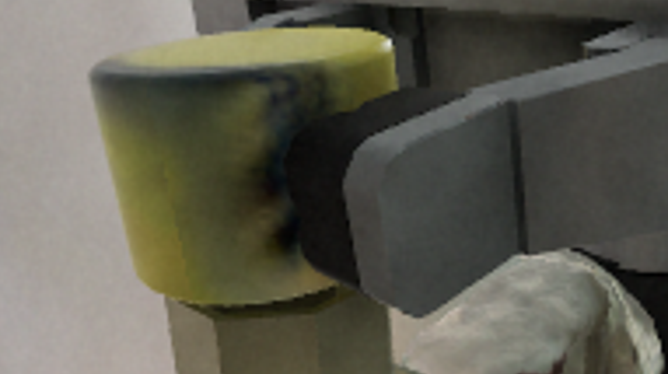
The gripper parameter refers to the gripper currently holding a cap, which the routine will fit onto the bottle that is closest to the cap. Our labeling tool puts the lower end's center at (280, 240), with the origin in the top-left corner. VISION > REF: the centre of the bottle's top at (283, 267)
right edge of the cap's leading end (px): (409, 217)
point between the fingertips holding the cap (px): (203, 185)
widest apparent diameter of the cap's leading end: 280 px
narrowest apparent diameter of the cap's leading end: 108 px
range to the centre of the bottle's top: 9.2 cm
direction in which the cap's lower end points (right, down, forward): [0.05, 0.94, 0.33]
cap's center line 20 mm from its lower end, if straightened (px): (264, 86)
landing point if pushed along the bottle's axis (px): (283, 266)

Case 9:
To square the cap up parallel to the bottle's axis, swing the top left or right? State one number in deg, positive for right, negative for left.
3

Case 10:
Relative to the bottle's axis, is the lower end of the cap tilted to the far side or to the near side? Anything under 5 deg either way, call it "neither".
neither

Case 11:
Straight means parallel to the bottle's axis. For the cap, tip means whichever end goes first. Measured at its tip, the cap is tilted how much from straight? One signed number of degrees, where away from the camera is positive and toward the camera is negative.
+2°
